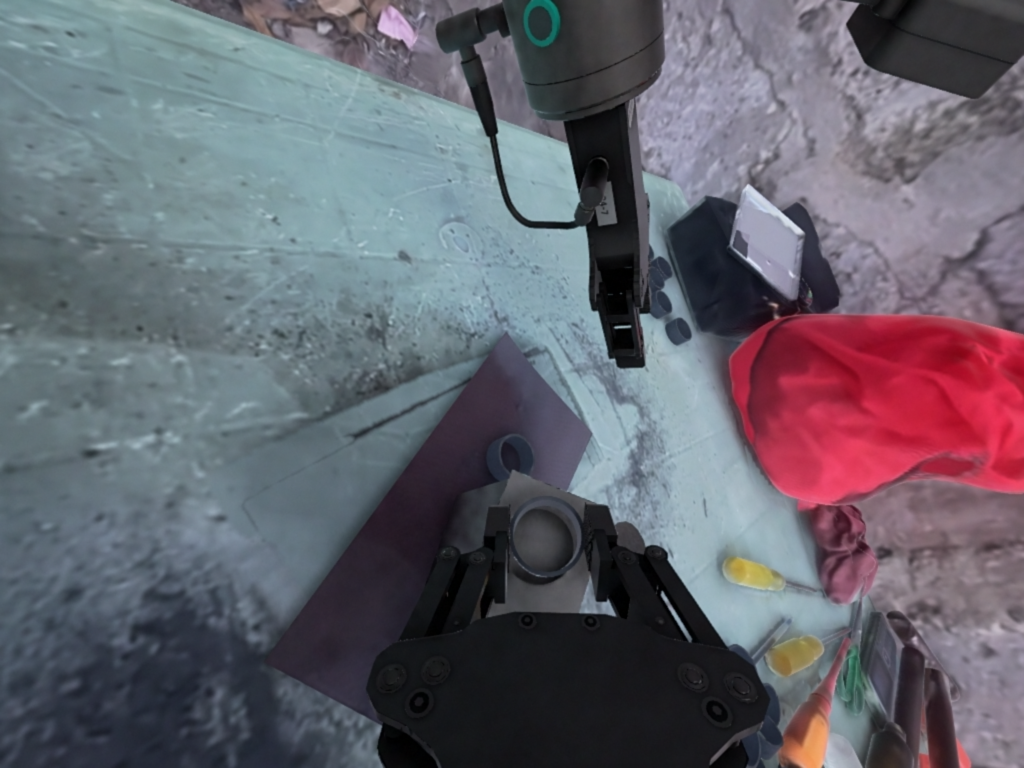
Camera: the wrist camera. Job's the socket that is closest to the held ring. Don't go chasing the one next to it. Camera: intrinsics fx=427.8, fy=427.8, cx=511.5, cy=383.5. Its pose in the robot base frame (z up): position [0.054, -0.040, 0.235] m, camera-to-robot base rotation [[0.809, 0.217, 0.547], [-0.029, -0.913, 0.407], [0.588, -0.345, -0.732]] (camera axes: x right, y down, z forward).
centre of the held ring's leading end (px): [545, 538]
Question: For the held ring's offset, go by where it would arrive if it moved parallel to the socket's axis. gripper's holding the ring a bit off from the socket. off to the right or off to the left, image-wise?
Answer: to the right
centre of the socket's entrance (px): [538, 544]
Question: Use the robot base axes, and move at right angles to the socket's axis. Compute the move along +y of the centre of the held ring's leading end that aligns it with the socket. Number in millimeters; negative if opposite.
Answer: -1.3
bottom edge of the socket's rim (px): [539, 585]
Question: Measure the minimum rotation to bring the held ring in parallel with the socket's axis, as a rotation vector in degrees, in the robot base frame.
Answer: [0, 0, 0]
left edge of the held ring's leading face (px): [509, 538]
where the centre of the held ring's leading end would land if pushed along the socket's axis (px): [544, 540]
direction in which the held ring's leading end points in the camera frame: [0.03, 0.42, 0.91]
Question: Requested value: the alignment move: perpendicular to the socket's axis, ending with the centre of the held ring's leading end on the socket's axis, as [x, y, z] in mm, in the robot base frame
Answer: [-2.1, -1.3, -1.6]
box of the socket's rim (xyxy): [501, 505, 575, 585]
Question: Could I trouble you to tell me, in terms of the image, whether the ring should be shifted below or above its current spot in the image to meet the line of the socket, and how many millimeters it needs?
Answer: Below, 1.4 mm
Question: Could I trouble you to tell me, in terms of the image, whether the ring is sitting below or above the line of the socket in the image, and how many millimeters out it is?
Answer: Above, 1.4 mm
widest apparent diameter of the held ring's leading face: 75 px
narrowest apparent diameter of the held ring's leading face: 70 px
